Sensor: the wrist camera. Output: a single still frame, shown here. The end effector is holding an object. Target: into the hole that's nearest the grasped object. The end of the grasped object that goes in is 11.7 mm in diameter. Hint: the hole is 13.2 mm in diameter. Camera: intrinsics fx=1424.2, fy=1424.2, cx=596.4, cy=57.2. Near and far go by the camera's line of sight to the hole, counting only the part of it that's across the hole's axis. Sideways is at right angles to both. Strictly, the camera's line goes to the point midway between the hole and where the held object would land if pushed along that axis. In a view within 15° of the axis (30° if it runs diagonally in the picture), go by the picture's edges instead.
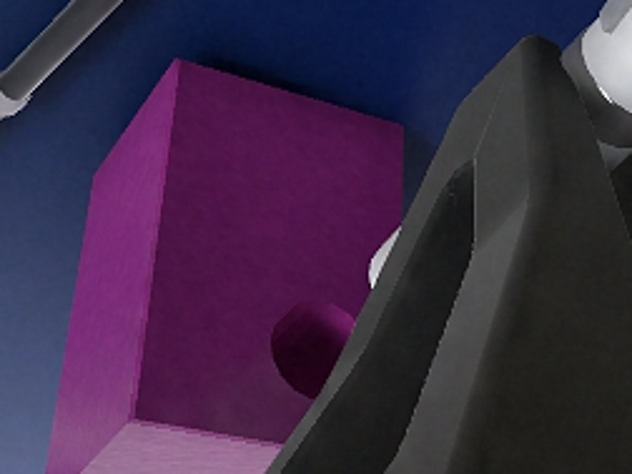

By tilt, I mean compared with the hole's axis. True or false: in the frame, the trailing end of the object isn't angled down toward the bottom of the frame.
True
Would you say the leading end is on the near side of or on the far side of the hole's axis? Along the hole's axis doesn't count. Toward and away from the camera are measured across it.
far side
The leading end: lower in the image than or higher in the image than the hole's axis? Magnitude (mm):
lower, 2 mm
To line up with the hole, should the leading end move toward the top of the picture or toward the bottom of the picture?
up
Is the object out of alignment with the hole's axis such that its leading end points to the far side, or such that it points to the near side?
near side
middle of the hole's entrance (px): [321, 350]
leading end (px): [414, 286]
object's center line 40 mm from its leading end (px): [619, 79]
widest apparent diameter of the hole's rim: 108 px
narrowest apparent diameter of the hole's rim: 92 px
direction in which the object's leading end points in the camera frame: [-0.57, 0.59, 0.57]
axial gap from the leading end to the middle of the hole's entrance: 20 mm
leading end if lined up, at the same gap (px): [397, 280]
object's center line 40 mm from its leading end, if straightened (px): [614, 105]
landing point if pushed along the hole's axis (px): [337, 354]
